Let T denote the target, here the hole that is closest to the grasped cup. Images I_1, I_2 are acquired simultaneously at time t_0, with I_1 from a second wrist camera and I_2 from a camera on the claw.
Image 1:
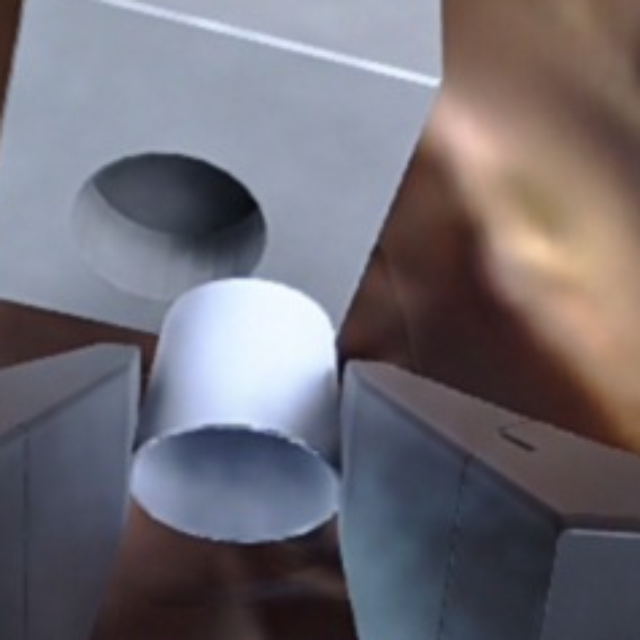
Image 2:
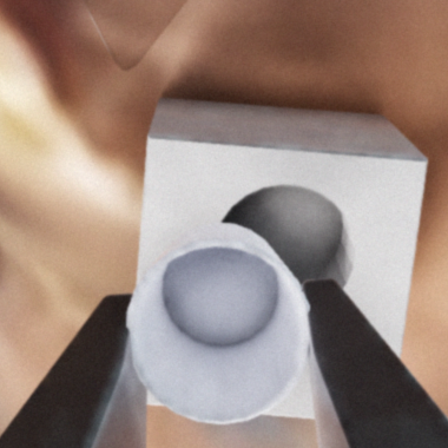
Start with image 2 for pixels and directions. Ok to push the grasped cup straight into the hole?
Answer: No. Tilt the grasped cup's tail end 8° away from the viewer, pivoting on its leading end. Move the grasped cup 10.0 mm to the right and 1.7 mm away from the viewer. Then slide it straight in.

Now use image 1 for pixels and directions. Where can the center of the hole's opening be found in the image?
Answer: (168, 230)

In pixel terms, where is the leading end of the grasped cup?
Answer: (249, 330)

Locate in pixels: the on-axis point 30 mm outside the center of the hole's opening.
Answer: (135, 430)

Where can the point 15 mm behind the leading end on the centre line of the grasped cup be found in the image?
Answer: (238, 448)

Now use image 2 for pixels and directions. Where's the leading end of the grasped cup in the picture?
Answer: (220, 285)

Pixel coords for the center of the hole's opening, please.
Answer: (284, 252)

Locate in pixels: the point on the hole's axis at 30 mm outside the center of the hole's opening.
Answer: (306, 345)

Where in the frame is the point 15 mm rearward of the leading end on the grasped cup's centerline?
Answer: (219, 320)

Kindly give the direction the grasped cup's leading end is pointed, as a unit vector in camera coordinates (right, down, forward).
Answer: [0.04, -0.04, 1.00]

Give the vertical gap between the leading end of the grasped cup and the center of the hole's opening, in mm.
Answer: 13.3 mm

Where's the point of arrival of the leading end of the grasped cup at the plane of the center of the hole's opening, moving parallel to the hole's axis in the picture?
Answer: (218, 250)

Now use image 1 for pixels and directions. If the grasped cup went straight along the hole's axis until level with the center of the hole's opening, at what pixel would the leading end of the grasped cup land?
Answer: (257, 247)

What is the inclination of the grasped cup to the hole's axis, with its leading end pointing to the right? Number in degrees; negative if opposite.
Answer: -1
